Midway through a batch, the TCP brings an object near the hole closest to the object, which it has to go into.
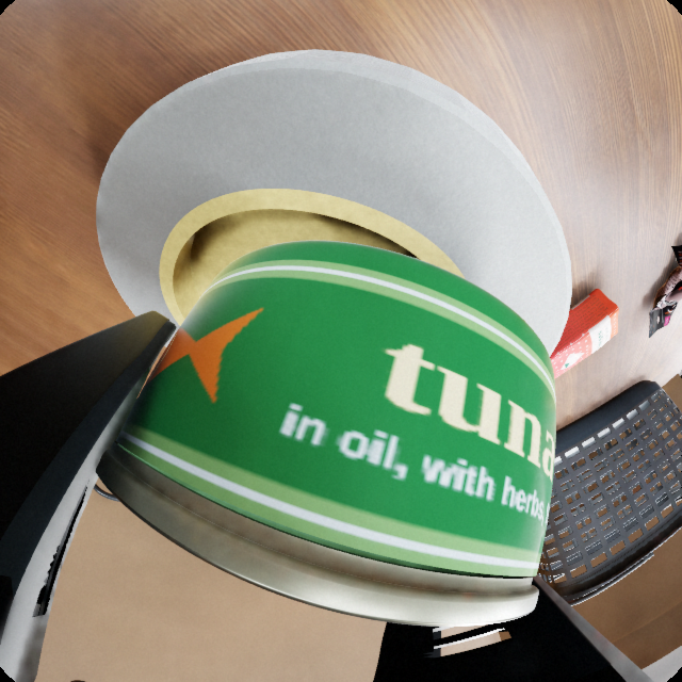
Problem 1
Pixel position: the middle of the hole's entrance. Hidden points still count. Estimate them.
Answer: (305, 335)
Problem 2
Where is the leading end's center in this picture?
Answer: (365, 378)
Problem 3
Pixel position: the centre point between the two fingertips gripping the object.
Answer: (319, 453)
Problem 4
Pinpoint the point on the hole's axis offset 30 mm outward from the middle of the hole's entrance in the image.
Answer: (272, 444)
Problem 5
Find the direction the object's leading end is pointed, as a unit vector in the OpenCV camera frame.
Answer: [0.30, -0.79, 0.53]
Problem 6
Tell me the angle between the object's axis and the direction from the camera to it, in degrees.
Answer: 63.0 degrees
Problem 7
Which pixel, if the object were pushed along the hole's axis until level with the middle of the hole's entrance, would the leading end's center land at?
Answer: (375, 323)
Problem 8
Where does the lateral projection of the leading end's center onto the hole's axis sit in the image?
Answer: (290, 384)
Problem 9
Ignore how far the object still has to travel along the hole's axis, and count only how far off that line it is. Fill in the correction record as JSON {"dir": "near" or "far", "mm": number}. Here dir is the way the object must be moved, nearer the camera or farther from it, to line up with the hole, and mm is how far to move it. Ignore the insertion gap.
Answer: {"dir": "far", "mm": 12}
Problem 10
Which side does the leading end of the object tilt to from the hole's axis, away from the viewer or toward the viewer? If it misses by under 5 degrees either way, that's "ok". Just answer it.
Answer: ok
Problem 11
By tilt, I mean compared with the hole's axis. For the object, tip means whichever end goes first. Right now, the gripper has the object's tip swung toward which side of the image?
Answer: Right
